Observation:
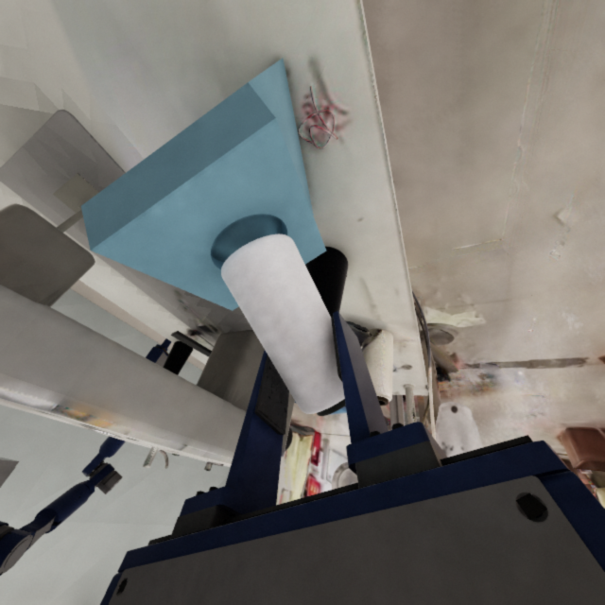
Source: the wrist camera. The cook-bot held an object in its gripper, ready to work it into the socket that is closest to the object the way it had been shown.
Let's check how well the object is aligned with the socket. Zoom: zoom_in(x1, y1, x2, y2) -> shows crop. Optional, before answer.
zoom_in(80, 180, 350, 450)
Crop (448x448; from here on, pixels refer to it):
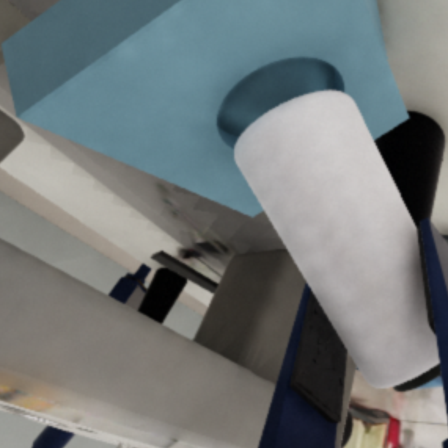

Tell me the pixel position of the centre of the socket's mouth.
(284, 111)

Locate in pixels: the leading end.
(292, 125)

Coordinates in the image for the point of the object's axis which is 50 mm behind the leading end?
(348, 228)

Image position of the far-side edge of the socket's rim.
(301, 143)

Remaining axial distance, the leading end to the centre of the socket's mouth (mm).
8.4 mm

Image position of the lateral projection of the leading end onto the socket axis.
(292, 125)

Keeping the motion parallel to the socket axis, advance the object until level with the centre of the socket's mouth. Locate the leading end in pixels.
(284, 111)

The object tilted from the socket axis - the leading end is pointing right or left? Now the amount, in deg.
0°

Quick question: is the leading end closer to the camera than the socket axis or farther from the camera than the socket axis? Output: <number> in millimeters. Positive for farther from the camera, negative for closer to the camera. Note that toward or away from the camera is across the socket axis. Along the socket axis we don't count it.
0.2

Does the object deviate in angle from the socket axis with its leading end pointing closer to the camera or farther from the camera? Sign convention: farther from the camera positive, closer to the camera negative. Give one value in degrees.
-13

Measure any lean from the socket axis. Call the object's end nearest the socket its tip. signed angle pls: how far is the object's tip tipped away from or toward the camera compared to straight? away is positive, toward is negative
-13°
